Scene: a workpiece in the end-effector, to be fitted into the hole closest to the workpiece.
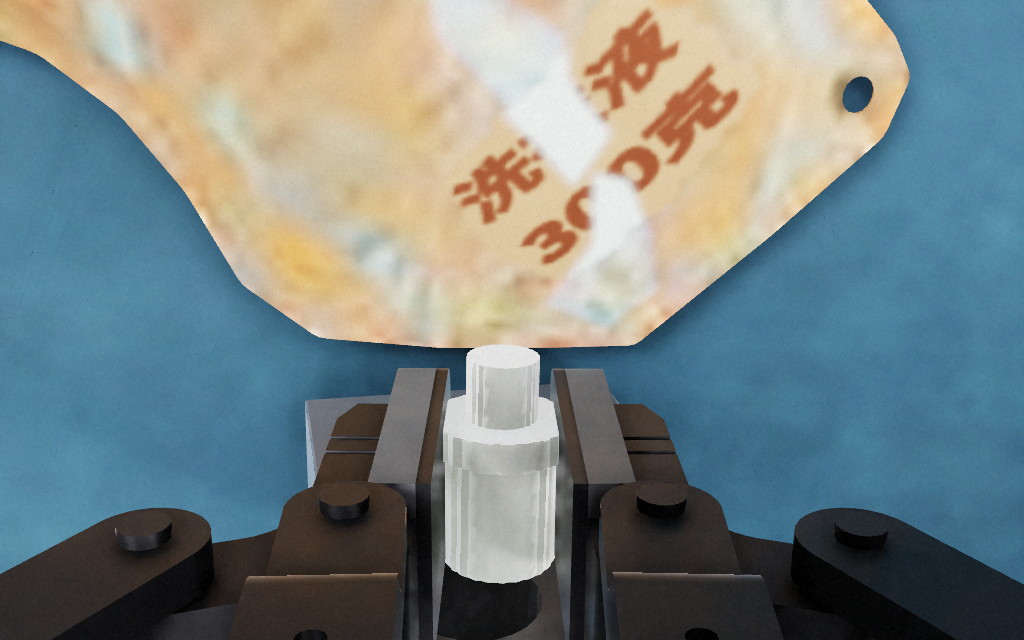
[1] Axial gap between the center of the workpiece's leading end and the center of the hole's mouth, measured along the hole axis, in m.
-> 0.0101 m
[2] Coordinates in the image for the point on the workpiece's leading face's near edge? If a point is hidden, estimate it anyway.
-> (497, 586)
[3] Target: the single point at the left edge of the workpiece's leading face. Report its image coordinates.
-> (441, 556)
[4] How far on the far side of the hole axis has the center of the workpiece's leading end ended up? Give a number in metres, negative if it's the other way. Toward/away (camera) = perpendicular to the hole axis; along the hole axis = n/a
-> -0.0051
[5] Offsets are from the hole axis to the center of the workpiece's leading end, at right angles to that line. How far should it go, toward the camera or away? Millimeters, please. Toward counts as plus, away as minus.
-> -5.1 mm
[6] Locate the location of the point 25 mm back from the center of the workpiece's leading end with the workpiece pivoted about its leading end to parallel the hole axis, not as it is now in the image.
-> (504, 385)
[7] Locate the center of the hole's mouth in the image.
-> (474, 598)
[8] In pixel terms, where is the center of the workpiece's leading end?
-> (498, 557)
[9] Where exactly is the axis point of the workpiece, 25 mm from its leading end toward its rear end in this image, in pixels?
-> (502, 378)
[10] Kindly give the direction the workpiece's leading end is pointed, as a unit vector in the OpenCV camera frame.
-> [-0.03, 0.95, 0.30]
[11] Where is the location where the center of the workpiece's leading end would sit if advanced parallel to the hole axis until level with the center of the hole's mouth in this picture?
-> (496, 621)
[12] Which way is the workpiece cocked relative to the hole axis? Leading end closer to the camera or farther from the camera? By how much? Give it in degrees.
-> Closer, 5.1°
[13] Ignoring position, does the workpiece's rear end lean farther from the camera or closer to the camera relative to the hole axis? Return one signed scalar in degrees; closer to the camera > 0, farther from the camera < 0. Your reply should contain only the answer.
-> -5.1
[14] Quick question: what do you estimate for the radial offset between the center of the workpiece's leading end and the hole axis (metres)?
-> 0.0059 m
